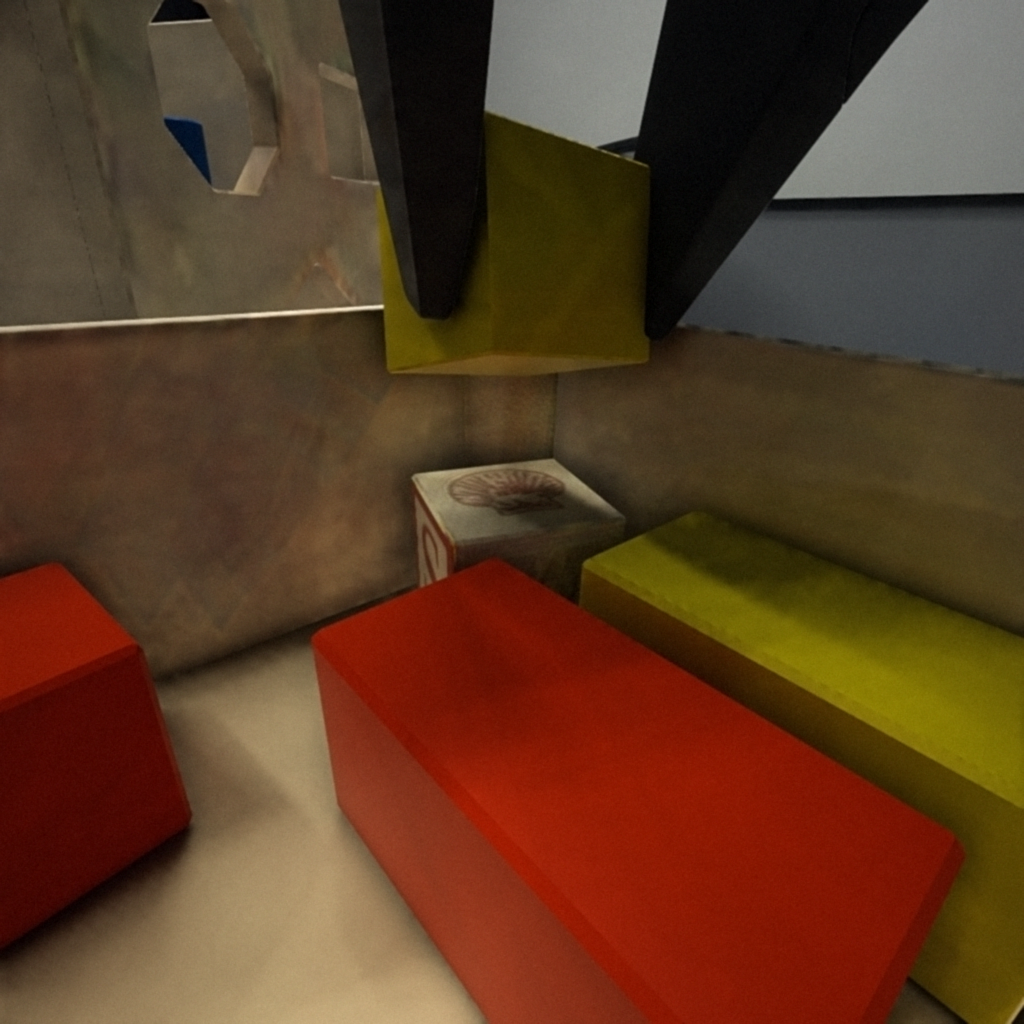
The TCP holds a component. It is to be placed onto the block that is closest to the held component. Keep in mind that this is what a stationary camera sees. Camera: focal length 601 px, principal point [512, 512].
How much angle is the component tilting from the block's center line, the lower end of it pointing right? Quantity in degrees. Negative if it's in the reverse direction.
+3

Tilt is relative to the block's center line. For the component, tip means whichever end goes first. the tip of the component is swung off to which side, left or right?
right

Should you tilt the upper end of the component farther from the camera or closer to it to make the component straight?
closer

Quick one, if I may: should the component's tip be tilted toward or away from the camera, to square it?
Away

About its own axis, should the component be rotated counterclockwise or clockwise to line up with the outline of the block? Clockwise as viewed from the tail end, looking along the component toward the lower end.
clockwise

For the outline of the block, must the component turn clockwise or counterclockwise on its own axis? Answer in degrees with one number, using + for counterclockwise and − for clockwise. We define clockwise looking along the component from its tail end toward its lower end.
-17

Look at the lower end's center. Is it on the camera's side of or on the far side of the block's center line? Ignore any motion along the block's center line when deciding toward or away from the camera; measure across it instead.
camera's side

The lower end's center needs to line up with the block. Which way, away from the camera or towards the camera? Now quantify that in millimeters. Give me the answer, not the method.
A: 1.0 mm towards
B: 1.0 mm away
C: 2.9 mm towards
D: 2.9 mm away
D

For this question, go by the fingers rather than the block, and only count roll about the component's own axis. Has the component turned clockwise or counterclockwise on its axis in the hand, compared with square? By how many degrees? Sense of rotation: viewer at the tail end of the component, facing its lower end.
14 degrees counterclockwise

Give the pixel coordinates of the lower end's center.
[514, 367]

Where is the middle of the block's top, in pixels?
[511, 493]

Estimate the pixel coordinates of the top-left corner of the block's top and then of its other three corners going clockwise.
[409, 473], [554, 456], [629, 516], [451, 544]

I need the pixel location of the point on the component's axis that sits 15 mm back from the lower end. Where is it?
[511, 264]

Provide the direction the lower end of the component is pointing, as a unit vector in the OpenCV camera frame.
[0.03, 0.99, 0.16]

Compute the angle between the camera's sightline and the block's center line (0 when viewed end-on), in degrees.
67

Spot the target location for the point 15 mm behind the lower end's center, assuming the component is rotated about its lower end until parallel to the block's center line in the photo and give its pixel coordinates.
[516, 261]

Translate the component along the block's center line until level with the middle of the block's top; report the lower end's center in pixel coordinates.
[511, 500]
